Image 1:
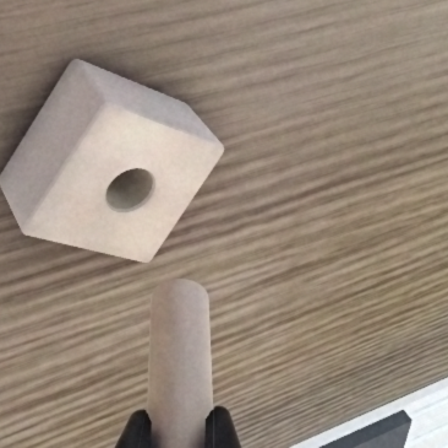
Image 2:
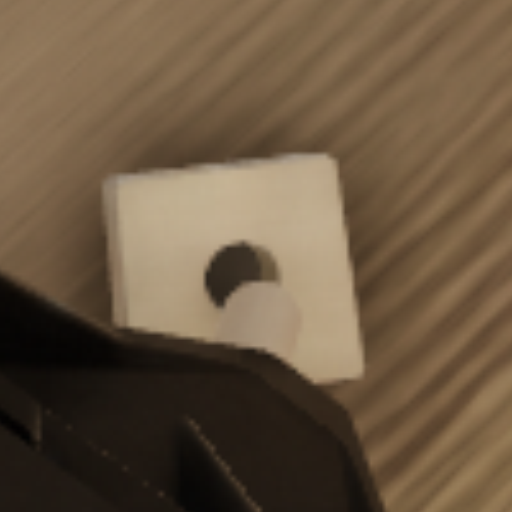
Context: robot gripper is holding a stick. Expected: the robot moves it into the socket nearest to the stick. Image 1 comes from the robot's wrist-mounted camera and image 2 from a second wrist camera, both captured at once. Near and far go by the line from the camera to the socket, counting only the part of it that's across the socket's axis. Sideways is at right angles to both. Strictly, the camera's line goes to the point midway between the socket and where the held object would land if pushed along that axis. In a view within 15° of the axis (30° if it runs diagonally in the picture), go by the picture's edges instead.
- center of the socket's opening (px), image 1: (131, 191)
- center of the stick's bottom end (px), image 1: (179, 296)
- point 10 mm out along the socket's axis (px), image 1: (154, 225)
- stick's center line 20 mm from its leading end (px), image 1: (180, 409)
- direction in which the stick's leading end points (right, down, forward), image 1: [0.03, -0.63, 0.78]
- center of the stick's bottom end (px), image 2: (262, 316)
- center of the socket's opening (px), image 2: (242, 279)
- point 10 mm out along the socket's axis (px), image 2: (256, 285)
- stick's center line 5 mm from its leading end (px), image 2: (256, 334)
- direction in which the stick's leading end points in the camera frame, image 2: [0.16, -0.25, 0.95]
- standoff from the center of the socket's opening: 26.3 mm
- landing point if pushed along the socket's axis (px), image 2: (225, 296)
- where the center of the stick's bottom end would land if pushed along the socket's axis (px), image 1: (115, 196)
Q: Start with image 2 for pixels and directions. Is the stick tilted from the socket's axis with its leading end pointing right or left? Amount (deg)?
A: right, 18 deg
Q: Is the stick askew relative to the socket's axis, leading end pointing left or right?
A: right
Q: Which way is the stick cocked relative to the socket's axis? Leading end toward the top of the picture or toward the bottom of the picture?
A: up
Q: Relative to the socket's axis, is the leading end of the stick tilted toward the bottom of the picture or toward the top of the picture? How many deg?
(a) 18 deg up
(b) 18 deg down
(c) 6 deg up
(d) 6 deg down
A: a
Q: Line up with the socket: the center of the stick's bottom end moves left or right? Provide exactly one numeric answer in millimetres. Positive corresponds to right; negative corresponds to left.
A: 2.2
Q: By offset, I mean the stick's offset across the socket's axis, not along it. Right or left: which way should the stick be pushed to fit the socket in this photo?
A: It should be pushed to the right.
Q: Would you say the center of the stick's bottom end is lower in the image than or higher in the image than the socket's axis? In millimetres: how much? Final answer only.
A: lower, 2.2 mm
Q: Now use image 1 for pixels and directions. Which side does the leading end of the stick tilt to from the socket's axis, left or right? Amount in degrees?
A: right, 24 deg
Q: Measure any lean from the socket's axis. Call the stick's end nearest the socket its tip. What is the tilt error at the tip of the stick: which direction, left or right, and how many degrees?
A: Right, 24°
